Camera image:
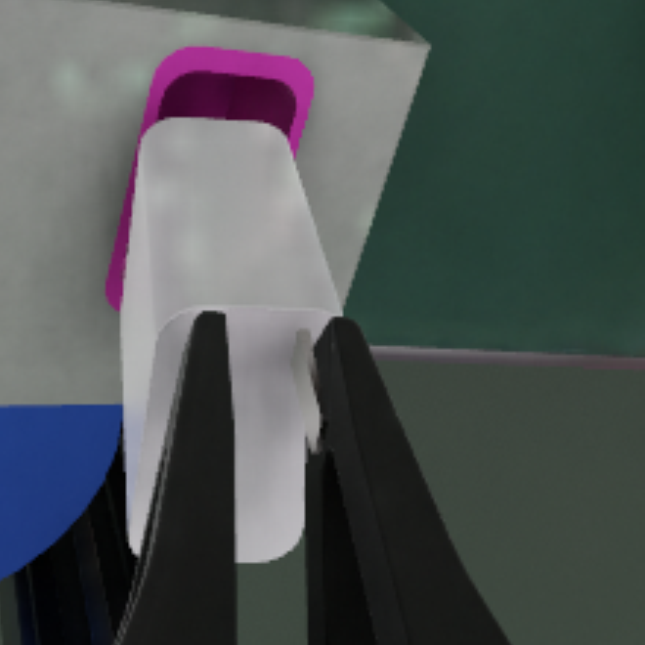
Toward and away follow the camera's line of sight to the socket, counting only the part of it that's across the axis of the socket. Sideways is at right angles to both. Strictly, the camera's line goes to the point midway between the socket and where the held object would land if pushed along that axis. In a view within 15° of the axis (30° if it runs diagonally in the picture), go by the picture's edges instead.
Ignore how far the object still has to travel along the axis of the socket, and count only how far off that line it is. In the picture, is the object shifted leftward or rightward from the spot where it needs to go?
It's shifted leftward.
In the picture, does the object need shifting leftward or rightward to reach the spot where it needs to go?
It needs shifting rightward.
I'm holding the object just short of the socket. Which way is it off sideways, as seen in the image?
Left.
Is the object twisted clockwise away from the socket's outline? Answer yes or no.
No
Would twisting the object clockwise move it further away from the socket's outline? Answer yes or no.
No
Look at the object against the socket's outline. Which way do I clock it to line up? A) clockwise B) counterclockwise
A
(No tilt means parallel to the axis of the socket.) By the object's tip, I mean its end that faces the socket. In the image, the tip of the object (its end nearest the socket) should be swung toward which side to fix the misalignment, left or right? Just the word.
left
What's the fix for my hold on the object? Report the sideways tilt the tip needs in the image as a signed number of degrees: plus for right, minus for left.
-9°
